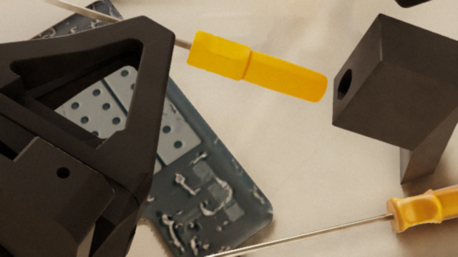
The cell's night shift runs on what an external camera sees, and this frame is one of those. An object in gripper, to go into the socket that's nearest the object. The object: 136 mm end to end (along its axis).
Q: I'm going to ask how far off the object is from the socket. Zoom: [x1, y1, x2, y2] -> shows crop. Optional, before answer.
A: [240, 40, 390, 190]
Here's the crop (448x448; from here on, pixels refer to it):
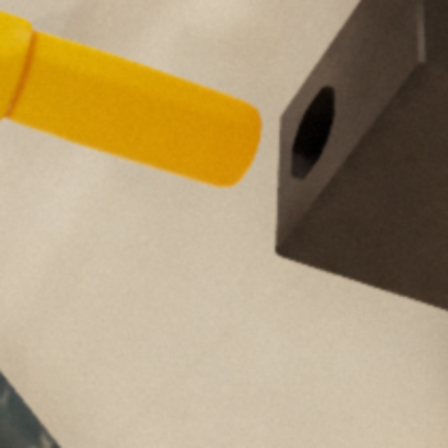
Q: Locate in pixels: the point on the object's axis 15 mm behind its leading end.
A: (136, 113)
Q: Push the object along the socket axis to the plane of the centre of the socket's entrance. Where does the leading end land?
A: (304, 168)
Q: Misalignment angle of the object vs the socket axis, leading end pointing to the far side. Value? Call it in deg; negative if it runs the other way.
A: -2
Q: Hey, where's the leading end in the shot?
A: (249, 150)
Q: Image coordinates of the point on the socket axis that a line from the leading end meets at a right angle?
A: (258, 115)
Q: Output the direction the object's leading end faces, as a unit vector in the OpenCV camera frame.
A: [0.95, 0.30, 0.12]
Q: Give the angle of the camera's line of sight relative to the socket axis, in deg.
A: 72
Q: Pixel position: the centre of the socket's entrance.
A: (312, 133)
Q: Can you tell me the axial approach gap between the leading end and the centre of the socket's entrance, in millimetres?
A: 7.4
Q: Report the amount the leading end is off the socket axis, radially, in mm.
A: 4.7
